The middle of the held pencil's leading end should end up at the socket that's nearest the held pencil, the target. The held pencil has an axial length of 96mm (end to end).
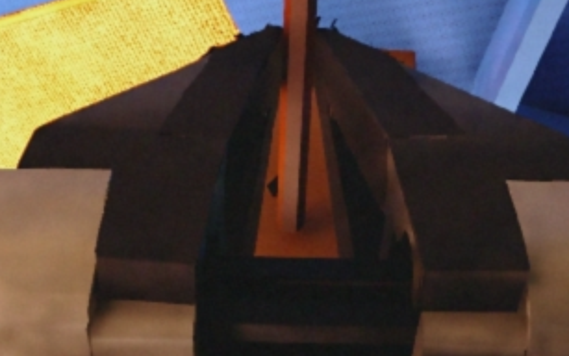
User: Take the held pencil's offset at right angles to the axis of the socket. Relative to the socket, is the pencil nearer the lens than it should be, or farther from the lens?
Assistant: Nearer

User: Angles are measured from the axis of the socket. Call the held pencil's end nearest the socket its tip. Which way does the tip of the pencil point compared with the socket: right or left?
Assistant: Left
